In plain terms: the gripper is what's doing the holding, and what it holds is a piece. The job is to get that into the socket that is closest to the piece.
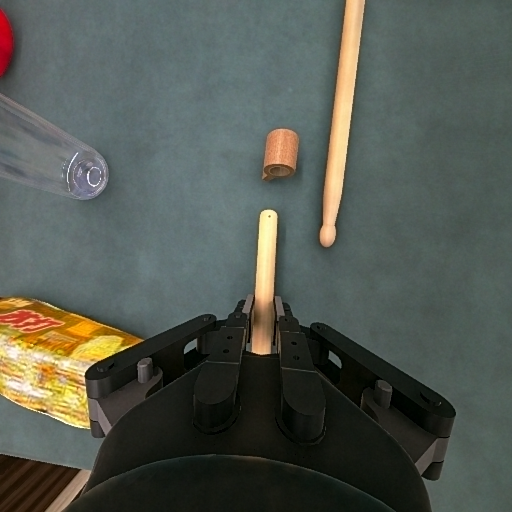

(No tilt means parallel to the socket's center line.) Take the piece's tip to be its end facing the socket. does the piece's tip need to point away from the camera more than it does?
no
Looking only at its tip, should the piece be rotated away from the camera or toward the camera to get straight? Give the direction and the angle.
Toward the camera, 5.8°
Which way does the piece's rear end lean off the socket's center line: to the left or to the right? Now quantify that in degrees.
3.4° right
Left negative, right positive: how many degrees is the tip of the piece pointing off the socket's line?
-3.4°
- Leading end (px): (269, 210)
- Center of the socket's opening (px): (278, 171)
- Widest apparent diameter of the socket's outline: 19 px
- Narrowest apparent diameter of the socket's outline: 9 px
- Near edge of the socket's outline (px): (279, 167)
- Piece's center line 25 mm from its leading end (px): (267, 239)
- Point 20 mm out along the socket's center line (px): (276, 195)
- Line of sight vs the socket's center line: 65.5°
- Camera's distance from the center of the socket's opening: 16.7 cm
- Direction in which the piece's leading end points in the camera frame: [0.06, -0.99, 0.08]
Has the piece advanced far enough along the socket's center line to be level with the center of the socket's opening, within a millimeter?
No
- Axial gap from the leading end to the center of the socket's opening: 32.9 mm
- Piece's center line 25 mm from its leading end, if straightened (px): (265, 239)
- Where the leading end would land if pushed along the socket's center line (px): (273, 172)
